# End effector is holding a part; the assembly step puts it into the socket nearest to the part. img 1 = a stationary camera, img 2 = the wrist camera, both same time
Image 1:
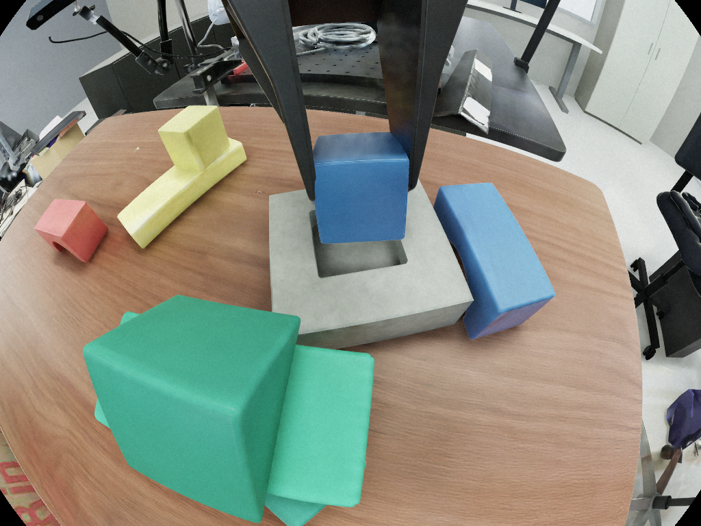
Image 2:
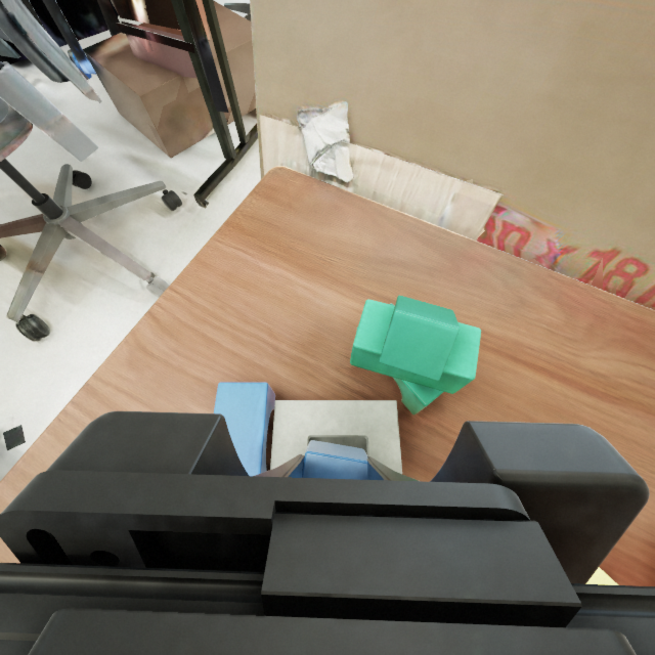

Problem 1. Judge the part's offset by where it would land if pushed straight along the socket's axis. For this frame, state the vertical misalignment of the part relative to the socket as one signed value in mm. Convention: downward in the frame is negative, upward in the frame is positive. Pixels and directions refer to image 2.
-2.5 mm

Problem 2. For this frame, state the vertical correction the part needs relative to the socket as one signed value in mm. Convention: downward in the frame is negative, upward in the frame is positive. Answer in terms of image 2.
+2.5 mm

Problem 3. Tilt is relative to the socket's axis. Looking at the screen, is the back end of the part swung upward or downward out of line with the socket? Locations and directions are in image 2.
downward

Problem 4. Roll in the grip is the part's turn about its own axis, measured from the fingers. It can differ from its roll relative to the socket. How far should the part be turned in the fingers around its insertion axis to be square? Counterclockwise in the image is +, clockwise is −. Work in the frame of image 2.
8°

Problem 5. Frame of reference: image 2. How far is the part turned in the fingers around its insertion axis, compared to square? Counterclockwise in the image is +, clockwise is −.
-8°

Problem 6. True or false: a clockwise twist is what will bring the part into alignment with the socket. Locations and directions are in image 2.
False

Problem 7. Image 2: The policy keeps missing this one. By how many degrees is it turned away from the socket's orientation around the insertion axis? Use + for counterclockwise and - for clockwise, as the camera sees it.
-9°

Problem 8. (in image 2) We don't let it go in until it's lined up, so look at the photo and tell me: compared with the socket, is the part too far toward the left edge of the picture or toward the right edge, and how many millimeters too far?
Toward the left edge, 2.7 mm
